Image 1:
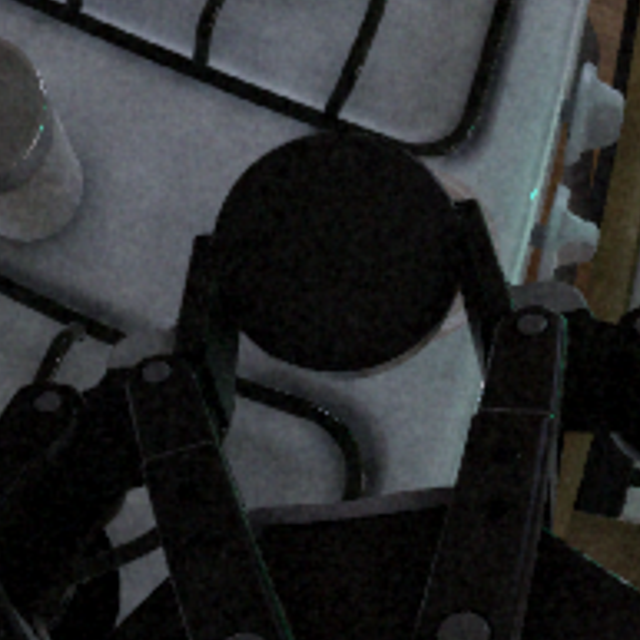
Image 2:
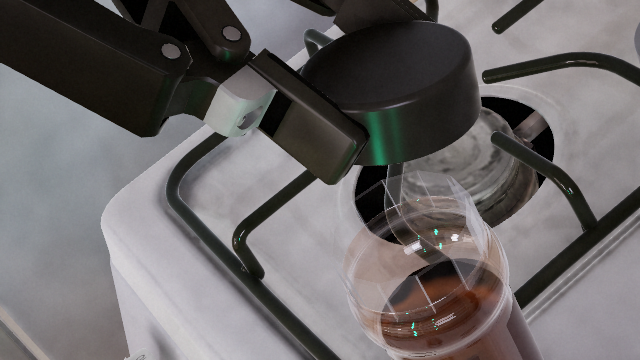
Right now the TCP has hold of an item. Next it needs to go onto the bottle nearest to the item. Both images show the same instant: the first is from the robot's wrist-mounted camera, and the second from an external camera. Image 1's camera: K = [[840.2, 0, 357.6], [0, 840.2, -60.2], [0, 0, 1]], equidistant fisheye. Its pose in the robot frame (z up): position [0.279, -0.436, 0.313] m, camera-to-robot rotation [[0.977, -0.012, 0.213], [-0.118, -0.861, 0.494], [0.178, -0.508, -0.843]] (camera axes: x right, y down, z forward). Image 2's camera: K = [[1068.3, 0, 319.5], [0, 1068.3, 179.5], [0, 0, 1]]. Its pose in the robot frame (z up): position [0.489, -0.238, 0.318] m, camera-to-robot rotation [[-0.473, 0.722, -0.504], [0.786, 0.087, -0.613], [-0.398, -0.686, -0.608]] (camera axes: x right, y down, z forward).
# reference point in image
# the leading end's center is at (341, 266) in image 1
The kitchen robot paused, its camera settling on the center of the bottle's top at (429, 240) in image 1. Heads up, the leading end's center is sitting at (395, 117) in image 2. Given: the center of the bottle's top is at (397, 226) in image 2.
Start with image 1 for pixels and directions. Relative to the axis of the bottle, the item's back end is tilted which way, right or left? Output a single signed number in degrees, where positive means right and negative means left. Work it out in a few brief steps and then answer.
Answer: Leading end at (341, 266)
10 mm back along its center line: (338, 256)
If it were straight, that would be at (349, 258)
The difference has a component of 10.7 px left
At about 4.9 px/mm, that's 10.7 / 4.9 = 2.2 mm
Its back end leans asin(2.2 / 10) = 13° that way, so its leading end points right
So: -13

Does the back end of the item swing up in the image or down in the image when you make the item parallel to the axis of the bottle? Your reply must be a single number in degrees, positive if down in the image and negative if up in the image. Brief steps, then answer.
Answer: Leading end at (341, 266)
10 mm back along its center line: (338, 256)
If it were straight, that would be at (349, 258)
The difference has a component of 2.7 px up in the image
At about 4.78 px/mm, that's 2.7 / 4.78 = 0.6 mm
Its back end leans asin(0.6 / 10) = 3° that way, so its leading end points down in the image
So: 3

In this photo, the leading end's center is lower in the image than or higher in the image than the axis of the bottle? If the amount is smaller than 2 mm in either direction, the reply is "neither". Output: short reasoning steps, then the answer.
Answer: Leading end at (341, 266), bottle at (429, 240)
Gap along the axis ≈ 17.9 mm
Pushed straight on, it lands at (329, 277)
Its miss has a component of 39.0 px down in the image
Scale that way ≈ 4.07 px/mm
Offset = 39.0 / 4.07 = 9.6 mm
So: lower
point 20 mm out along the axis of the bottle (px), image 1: (453, 224)
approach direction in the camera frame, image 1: [-0.18, 0.51, 0.84]
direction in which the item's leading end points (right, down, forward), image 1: [0.04, 0.56, 0.83]
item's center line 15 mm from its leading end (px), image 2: (385, 72)
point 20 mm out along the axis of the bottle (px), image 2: (371, 177)
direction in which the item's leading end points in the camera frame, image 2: [0.22, 0.81, 0.54]
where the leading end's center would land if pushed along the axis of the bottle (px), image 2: (416, 160)
